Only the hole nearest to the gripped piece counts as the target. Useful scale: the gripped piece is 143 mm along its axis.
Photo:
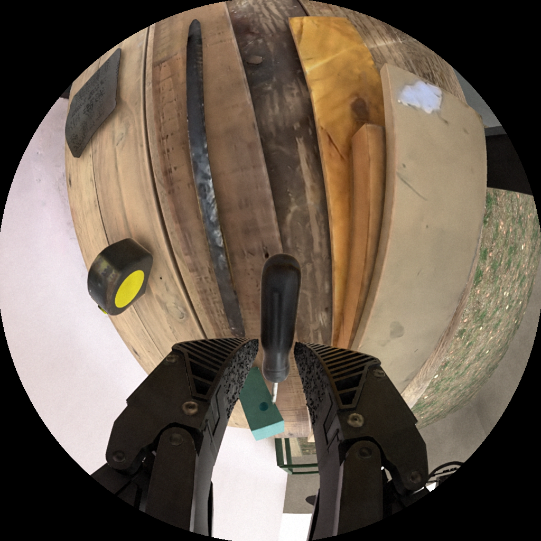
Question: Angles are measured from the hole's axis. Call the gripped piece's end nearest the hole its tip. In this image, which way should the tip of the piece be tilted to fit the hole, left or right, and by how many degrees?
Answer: Right, 4.9 degrees
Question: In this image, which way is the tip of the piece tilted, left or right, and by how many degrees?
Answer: Left, 4.9 degrees
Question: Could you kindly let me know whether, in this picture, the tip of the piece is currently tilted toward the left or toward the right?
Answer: The tip is tilted toward the left.
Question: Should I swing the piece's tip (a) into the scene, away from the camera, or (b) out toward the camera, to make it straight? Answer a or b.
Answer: b
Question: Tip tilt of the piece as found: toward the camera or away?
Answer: As found, the tip is tilted 2.3° away from the camera.
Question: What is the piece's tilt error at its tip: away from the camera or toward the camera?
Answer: The tip is off by 2.3° away from the camera.
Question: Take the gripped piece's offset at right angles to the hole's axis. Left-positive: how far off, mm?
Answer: -9.0 mm
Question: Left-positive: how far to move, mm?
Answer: 9.0 mm
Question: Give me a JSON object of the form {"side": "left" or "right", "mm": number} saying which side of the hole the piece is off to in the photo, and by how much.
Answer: {"side": "right", "mm": 9.0}
